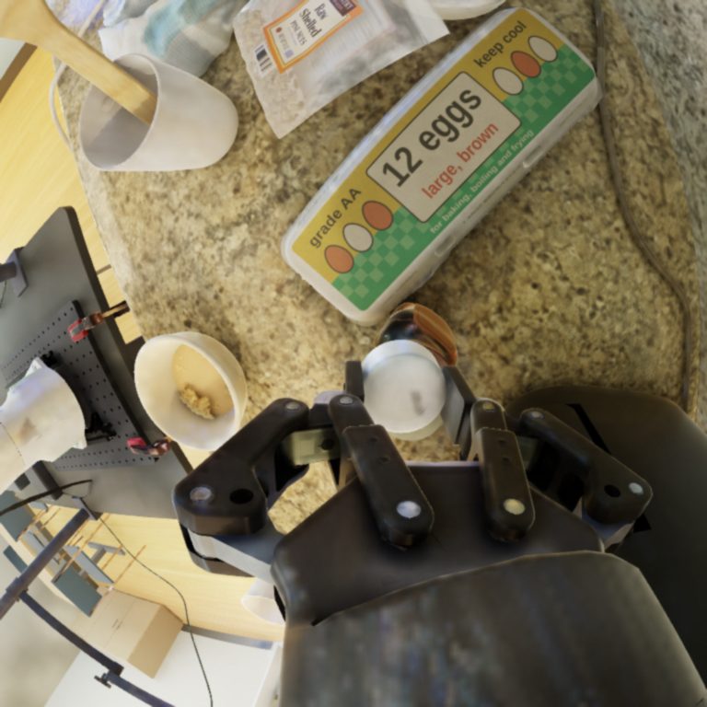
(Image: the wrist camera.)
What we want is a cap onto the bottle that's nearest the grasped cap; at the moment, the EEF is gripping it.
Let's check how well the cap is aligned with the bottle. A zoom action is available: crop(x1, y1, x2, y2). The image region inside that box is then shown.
crop(240, 220, 520, 500)
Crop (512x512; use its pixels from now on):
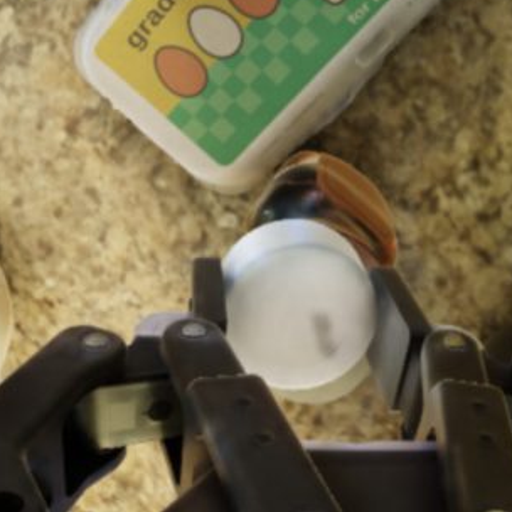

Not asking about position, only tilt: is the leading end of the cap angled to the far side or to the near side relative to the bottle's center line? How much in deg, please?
7 degrees to the far side

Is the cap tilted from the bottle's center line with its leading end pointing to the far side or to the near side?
far side

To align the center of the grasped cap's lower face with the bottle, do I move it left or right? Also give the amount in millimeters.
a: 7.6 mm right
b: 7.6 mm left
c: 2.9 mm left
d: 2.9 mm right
a

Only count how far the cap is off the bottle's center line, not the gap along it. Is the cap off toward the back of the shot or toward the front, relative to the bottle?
Toward the front

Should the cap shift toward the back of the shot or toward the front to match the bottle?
Toward the back

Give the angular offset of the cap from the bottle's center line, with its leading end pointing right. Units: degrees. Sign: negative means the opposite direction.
-10

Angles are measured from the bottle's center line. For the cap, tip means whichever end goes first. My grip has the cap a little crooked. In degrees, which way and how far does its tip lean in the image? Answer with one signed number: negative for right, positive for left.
10°
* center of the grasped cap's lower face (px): [291, 292]
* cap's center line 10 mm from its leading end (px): [295, 306]
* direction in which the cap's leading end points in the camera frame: [0.00, -0.29, 0.96]
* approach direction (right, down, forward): [0.19, -0.39, 0.90]
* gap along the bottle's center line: 6.3 mm
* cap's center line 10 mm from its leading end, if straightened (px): [288, 310]
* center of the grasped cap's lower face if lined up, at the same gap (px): [308, 367]
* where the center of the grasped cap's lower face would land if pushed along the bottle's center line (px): [292, 282]
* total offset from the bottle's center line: 24.2 mm
